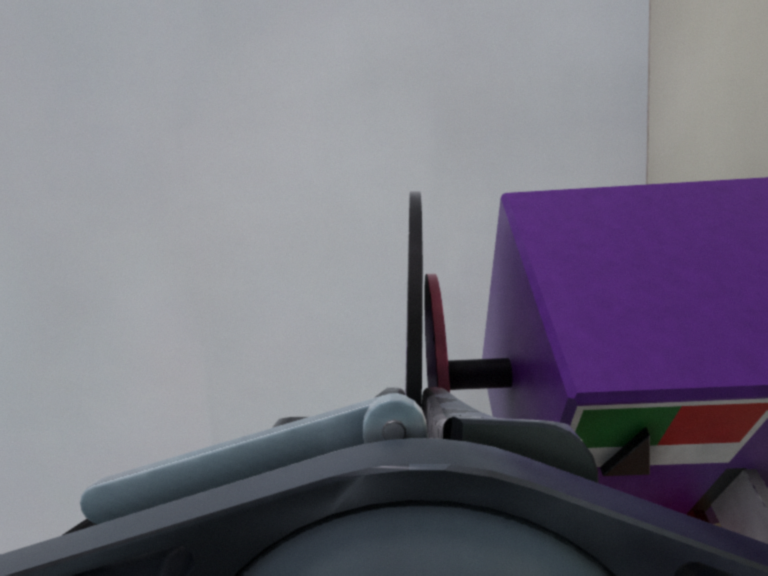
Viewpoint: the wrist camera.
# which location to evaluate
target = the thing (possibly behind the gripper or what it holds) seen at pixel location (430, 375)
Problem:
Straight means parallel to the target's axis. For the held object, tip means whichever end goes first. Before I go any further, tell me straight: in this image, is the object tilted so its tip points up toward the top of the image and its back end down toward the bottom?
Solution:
No

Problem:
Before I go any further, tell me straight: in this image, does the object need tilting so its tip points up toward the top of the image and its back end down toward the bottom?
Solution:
Yes
